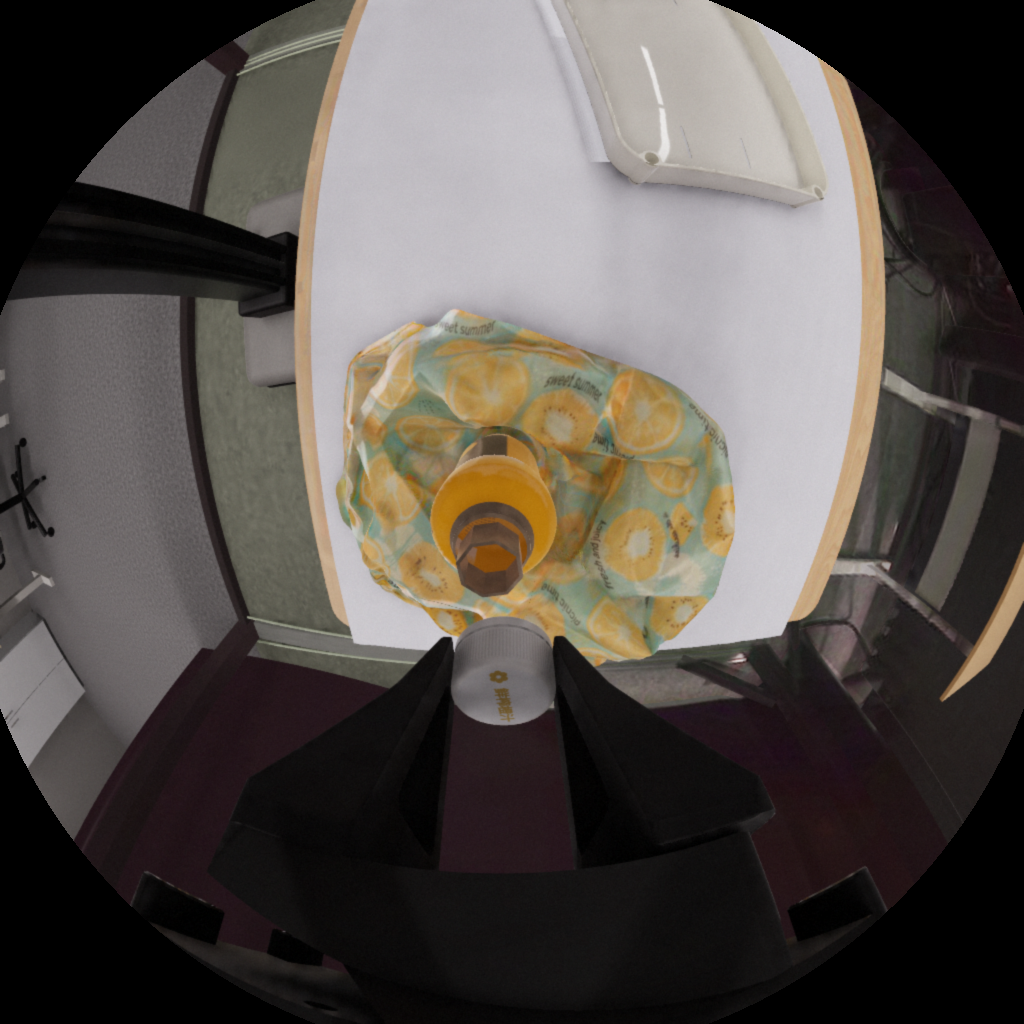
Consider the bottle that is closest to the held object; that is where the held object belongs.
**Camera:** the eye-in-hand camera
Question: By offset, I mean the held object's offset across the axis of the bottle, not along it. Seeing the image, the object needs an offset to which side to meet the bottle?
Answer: The left

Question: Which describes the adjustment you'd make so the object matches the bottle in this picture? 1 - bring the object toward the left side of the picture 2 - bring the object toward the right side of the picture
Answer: 1

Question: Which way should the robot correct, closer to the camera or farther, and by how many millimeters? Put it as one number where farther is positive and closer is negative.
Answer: -11.3 mm

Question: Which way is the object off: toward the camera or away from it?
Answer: Away from the camera, 11.3 mm.

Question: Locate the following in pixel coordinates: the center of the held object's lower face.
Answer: (503, 652)

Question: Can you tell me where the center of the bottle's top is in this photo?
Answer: (489, 570)

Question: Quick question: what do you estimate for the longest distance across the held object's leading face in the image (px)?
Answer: 97 px

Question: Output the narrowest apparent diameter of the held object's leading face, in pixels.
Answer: 67 px

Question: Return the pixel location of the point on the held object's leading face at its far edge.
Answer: (502, 683)

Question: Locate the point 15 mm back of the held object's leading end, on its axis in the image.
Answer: (503, 687)

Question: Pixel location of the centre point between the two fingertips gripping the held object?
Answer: (503, 652)

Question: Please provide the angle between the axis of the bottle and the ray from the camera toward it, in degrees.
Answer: 32°

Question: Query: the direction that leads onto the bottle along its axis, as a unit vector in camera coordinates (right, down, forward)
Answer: [-0.01, -0.39, 0.92]

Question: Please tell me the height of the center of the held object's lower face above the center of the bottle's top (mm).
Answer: 32.1 mm

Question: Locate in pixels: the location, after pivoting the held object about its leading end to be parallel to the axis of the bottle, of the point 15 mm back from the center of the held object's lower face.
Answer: (503, 687)

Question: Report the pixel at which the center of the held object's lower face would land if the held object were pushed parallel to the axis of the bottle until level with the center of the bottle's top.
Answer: (504, 595)
